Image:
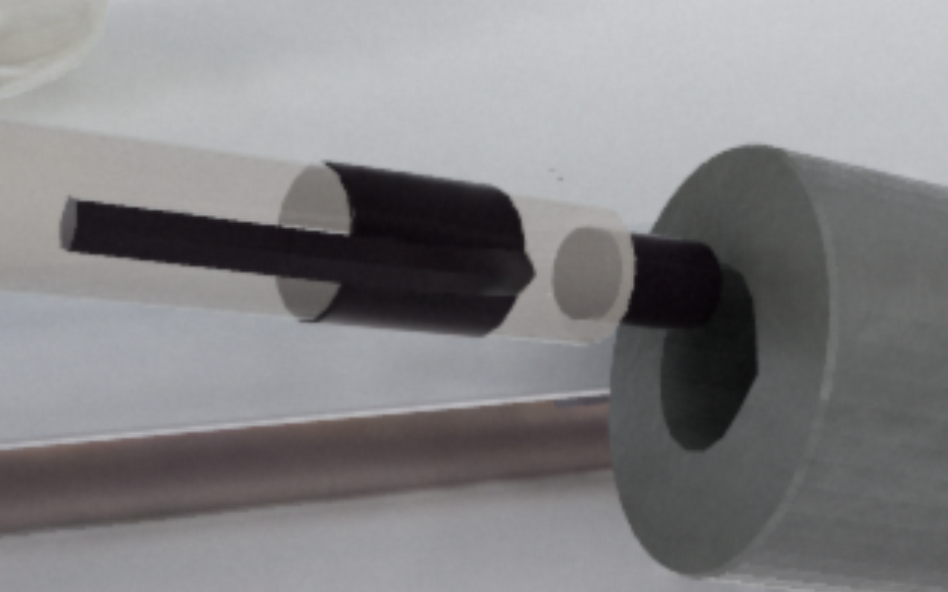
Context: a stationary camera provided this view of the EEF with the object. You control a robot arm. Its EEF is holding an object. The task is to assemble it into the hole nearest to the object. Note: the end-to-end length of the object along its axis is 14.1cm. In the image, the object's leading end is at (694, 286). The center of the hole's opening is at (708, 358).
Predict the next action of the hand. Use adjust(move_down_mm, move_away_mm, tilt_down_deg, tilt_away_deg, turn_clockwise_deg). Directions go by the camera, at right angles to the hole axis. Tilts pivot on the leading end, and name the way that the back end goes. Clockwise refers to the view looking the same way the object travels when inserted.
adjust(5.3, -2.0, -3, 11, 0)

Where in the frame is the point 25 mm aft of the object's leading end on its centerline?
(421, 254)

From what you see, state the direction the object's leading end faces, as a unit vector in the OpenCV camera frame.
[0.81, 0.08, 0.59]

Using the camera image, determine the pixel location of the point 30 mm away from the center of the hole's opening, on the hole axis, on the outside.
(342, 294)

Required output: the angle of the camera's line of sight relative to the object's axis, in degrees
51

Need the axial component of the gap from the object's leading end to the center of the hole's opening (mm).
1.3

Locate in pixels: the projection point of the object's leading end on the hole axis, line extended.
(694, 355)

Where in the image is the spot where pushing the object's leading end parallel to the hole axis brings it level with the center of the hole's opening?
(708, 289)
